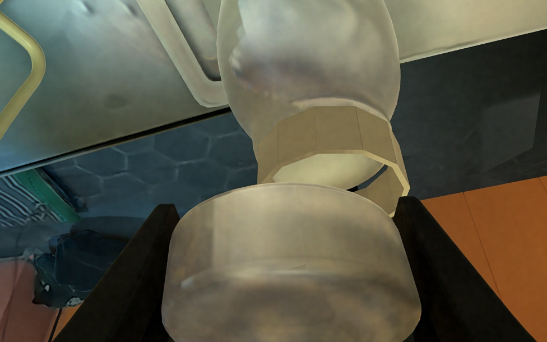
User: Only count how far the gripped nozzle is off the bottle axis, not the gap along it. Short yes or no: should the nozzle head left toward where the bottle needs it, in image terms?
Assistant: No

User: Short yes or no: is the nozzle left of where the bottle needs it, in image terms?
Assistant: Yes

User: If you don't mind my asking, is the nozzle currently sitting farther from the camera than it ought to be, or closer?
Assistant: closer
